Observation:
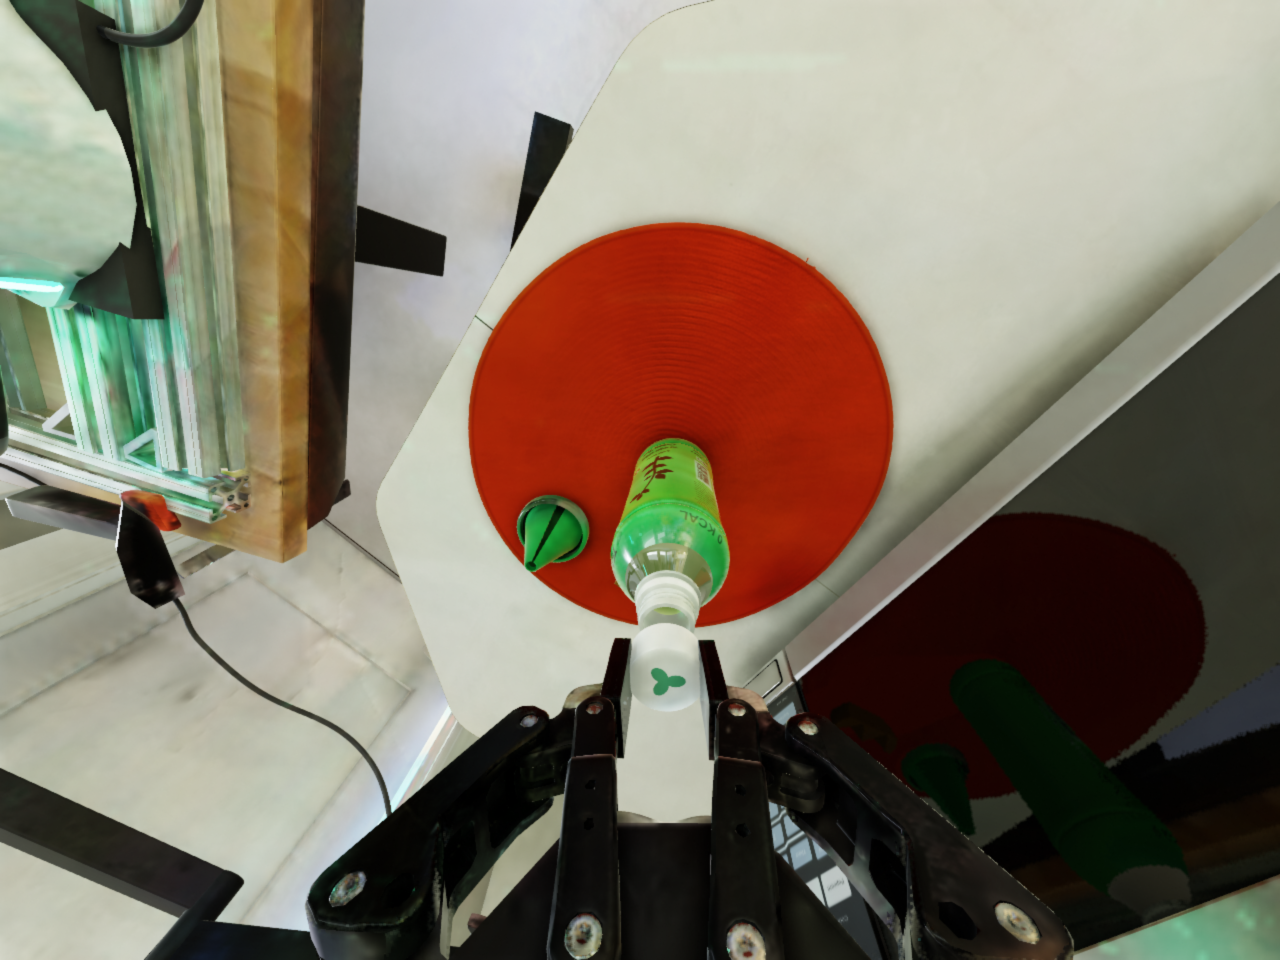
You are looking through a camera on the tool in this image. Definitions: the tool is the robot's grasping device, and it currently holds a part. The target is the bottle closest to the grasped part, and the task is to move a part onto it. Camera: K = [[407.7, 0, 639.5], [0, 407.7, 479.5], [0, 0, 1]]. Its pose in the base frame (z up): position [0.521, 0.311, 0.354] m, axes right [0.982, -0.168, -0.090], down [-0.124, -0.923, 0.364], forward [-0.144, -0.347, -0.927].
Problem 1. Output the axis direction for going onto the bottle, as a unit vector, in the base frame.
[0.00, 0.00, -1.00]
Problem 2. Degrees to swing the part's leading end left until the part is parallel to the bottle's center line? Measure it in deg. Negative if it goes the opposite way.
-2
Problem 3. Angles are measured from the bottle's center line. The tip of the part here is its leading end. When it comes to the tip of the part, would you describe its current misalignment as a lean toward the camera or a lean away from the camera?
Away
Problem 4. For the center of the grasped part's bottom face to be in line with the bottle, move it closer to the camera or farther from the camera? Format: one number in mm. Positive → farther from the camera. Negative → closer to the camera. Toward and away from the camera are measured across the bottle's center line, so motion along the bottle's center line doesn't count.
-3.6
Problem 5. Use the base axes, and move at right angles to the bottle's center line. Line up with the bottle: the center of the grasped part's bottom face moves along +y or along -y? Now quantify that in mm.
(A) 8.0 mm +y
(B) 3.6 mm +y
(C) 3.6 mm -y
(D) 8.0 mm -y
B
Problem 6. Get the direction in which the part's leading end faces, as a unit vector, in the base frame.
[-0.05, -0.09, -0.99]
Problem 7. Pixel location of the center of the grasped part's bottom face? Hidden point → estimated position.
(666, 652)
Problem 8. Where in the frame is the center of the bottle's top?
(666, 626)
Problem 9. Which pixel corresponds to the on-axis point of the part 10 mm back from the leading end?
(666, 669)
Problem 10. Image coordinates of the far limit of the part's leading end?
(664, 682)
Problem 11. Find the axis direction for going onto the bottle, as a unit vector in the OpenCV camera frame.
[0.09, -0.36, 0.93]
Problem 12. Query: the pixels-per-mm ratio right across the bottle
2.2
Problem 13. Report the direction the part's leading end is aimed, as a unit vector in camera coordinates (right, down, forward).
[0.06, -0.27, 0.96]
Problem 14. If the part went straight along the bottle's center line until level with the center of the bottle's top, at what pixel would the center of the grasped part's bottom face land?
(666, 632)
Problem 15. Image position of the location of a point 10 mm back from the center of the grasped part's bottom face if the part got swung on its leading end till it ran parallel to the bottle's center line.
(665, 671)
